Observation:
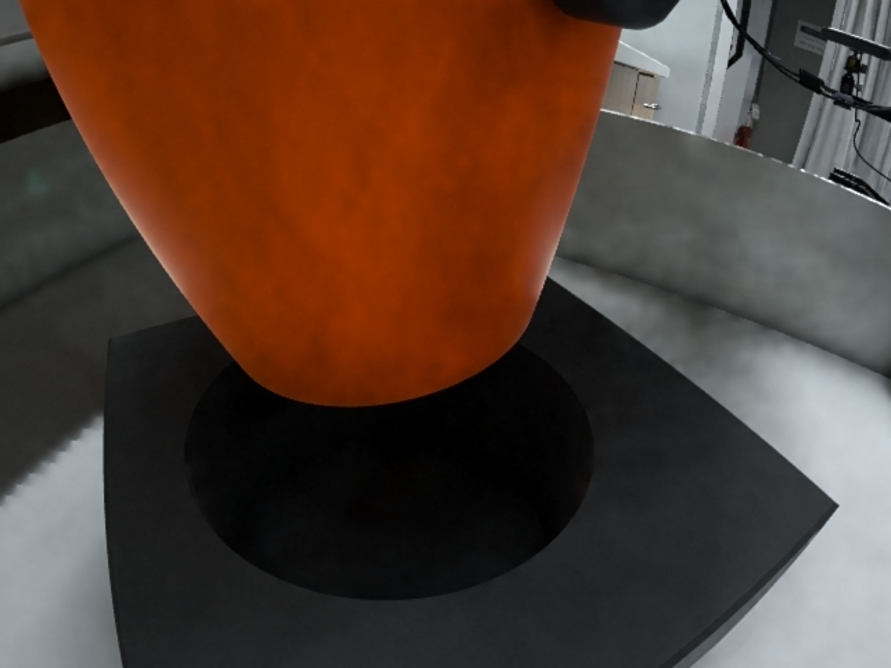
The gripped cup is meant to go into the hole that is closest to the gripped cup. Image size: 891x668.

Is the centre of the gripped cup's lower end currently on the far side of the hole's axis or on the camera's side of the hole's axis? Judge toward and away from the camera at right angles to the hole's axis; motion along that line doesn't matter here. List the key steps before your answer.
Lower end at (380, 299), hole at (388, 414)
Gap along the axis ≈ 18.6 mm
Pushed straight in, it lands at (380, 388)
Its miss has a component of 26.3 px away from the camera
Scale that way ≈ 3.52 px/mm
Offset = 26.3 / 3.52 = 7.5 mm
Answer: far side
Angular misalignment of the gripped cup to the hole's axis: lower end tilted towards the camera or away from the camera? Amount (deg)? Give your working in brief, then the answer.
If it were straight, the gripped cup would be seen about 62° from end-on
It's seen about 57° from end-on
Its top leans 62 - 57 = 5° towards the camera, so its lower end points away from the camera
Answer: away, 5 deg
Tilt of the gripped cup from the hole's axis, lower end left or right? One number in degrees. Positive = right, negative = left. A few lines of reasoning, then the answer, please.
Lower end at (380, 299)
30 mm back along its center line: (353, 122)
If it were straight, that would be at (384, 116)
The difference has a component of 30.0 px left
At about 7.19 px/mm, that's 30.0 / 7.19 = 4.2 mm
Its top leans asin(4.2 / 30) = 8° that way, so its lower end points right
Answer: +8
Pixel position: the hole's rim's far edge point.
(386, 311)
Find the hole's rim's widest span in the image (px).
410 px
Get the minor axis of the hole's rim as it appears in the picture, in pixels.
288 px
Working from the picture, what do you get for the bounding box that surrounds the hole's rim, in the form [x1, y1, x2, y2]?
[184, 311, 594, 600]
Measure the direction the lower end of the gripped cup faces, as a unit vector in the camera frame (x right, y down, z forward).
[0.03, 0.70, 0.72]
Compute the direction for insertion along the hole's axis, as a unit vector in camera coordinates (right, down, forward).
[-0.10, 0.78, 0.62]
